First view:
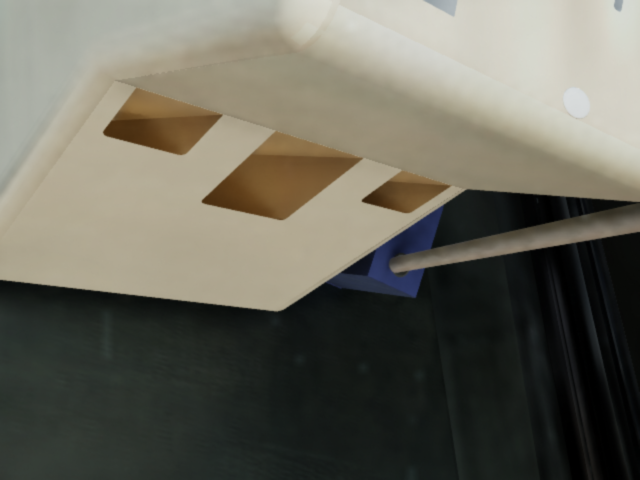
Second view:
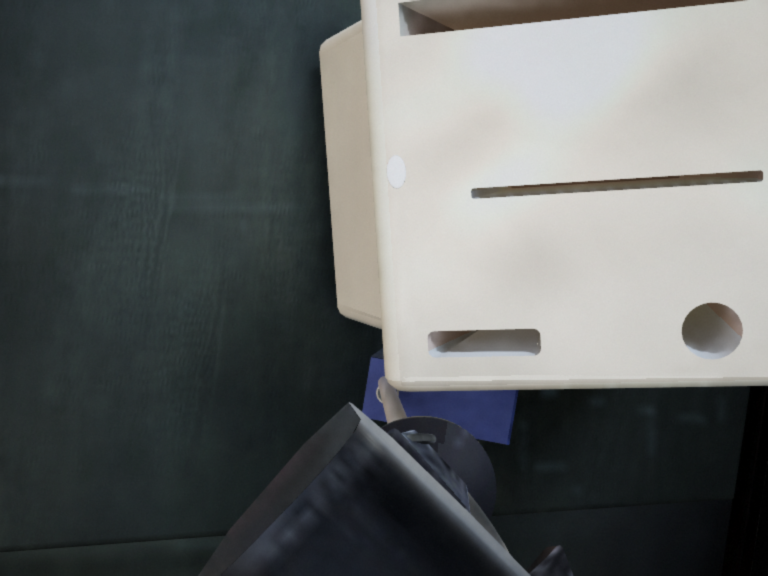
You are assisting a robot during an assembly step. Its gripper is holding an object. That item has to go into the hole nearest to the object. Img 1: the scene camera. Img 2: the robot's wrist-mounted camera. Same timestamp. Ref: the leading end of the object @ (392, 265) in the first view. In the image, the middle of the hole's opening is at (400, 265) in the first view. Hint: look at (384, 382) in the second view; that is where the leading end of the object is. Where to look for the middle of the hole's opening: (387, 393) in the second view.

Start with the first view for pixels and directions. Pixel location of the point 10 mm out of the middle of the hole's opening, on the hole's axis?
(429, 267)
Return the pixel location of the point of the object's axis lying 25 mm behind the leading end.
(478, 248)
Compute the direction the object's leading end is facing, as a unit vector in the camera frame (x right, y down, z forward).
[-0.63, 0.17, 0.76]
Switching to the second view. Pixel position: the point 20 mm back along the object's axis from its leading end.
(391, 401)
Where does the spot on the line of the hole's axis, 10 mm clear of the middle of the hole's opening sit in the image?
(381, 399)
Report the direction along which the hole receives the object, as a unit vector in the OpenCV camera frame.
[0.14, -0.03, 0.99]
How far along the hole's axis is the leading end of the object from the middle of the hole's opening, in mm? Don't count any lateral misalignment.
0.4 mm
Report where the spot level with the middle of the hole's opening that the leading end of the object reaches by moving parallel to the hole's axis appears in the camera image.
(385, 382)
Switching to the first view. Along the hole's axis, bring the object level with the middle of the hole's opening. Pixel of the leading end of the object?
(391, 265)
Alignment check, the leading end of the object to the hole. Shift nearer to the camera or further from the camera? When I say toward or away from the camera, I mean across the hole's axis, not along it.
Further
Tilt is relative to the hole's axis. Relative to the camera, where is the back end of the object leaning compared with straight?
Away from the camera
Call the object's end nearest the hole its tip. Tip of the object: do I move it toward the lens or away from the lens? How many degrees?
Away from the lens, 6°
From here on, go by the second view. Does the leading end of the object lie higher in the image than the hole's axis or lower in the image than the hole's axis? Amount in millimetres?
2.8 mm higher
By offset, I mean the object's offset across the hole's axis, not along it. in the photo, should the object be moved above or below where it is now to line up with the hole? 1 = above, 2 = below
2
